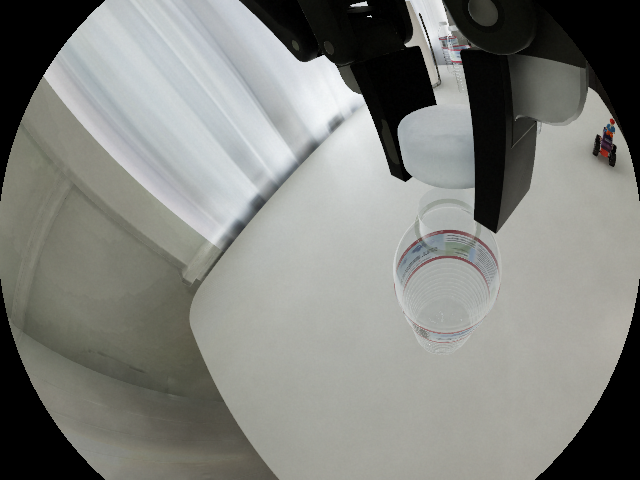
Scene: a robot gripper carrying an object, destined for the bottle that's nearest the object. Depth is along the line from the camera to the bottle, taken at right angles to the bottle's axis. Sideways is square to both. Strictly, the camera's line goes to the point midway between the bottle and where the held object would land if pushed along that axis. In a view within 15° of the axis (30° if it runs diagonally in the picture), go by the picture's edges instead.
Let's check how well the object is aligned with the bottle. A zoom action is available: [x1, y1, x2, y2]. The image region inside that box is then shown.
[340, 80, 540, 280]
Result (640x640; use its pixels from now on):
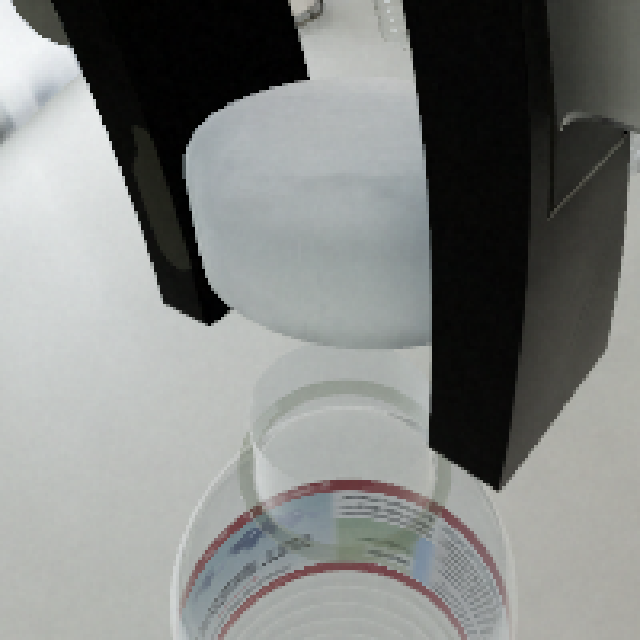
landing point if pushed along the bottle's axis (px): (372, 430)
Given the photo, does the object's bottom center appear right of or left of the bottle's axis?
right
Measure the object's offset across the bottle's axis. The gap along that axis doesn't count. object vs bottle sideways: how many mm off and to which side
3.5 mm, right
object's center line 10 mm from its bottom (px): (350, 142)
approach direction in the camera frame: [0.46, 0.55, 0.69]
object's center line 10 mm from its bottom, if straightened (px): (348, 148)
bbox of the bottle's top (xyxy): [247, 338, 437, 489]
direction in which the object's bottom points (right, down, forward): [0.40, 0.63, 0.66]
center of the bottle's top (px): (341, 407)
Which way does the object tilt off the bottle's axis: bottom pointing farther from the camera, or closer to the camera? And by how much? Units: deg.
6° closer
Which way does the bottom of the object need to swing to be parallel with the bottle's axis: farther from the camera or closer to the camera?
farther
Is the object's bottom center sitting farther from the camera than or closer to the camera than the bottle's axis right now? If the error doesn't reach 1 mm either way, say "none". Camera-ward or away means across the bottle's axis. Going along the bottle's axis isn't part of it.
closer
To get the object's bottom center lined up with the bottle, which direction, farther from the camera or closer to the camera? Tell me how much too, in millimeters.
3.5 mm farther
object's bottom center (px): (362, 250)
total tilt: 6°
